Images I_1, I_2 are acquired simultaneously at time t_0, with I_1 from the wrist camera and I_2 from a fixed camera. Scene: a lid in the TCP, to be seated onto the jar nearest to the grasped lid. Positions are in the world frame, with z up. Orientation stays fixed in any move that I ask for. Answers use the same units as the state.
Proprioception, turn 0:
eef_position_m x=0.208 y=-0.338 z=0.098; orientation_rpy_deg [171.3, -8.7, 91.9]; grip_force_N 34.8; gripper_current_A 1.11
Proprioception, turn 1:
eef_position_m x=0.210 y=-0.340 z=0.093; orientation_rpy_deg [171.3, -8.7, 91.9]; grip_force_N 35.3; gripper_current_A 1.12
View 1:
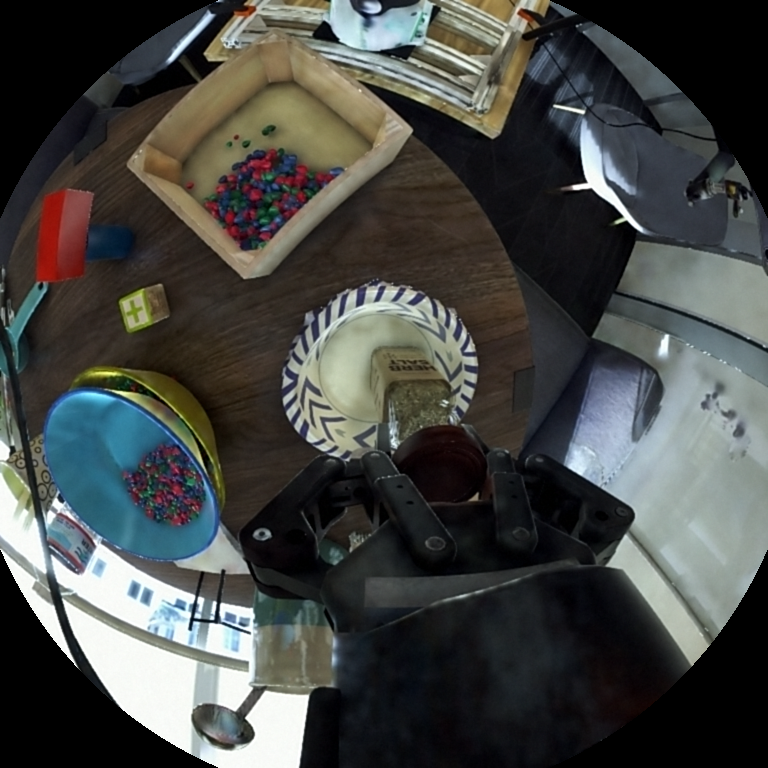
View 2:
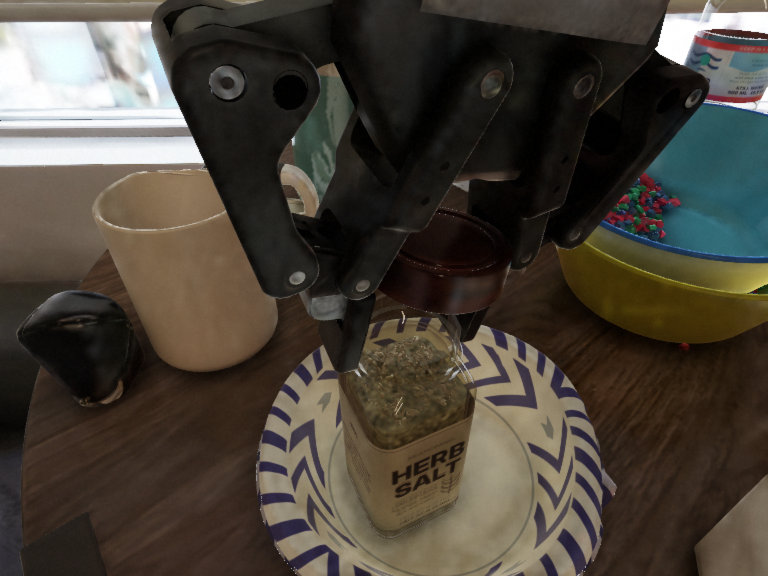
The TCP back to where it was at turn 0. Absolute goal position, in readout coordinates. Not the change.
x=0.208 y=-0.338 z=0.098

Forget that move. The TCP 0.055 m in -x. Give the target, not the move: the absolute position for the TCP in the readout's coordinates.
x=0.155 y=-0.340 z=0.093
